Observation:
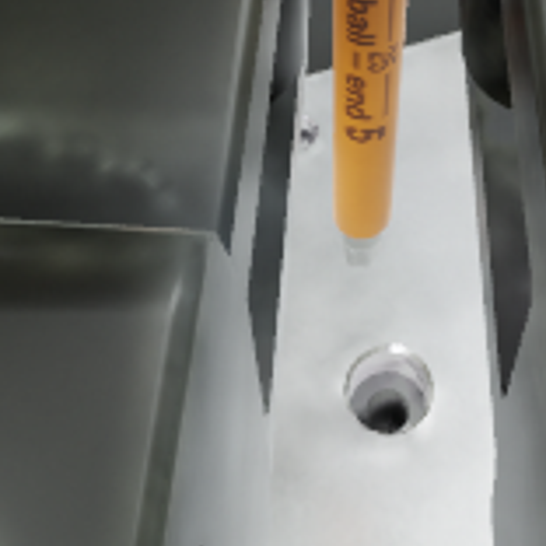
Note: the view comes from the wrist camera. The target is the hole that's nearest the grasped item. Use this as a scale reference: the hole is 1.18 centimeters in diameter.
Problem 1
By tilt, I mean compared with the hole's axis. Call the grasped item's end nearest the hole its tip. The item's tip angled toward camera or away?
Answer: away
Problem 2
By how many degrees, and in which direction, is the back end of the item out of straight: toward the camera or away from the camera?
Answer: 5°, toward the camera
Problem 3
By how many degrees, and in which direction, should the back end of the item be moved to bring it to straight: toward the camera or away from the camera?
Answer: 5°, away from the camera
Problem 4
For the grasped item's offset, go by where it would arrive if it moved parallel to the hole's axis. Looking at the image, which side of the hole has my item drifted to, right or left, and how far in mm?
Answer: Left, 5.0 mm
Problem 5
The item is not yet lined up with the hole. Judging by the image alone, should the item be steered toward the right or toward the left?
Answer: Toward the right
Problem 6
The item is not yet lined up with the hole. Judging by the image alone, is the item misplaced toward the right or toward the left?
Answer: Toward the left
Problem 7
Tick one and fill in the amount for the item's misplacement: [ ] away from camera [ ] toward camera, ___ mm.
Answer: Away from camera, 4.7 mm
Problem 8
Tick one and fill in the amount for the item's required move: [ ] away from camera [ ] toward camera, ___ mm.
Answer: Toward camera, 4.7 mm
